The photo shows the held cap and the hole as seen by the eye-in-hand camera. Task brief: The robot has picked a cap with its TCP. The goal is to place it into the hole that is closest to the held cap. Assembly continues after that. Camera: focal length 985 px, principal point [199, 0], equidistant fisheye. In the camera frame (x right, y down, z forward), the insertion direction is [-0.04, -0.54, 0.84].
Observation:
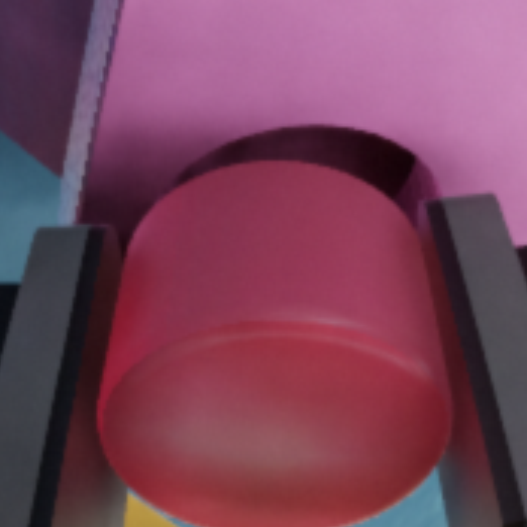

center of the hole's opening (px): [297, 240]
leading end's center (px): [274, 285]
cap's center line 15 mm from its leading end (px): [274, 397]
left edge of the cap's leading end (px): [126, 297]
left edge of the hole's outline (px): [146, 261]
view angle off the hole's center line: 47.7 degrees
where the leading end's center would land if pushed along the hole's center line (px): [269, 243]
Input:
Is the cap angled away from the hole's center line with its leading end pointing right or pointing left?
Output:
right
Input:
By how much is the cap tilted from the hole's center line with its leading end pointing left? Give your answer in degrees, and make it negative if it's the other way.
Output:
-4.5
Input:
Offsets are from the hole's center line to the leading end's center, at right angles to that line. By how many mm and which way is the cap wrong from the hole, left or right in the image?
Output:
2.9 mm left
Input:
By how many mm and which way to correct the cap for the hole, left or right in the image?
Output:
2.9 mm right
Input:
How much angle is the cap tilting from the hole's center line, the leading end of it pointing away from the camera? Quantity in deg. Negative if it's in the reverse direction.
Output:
9.4
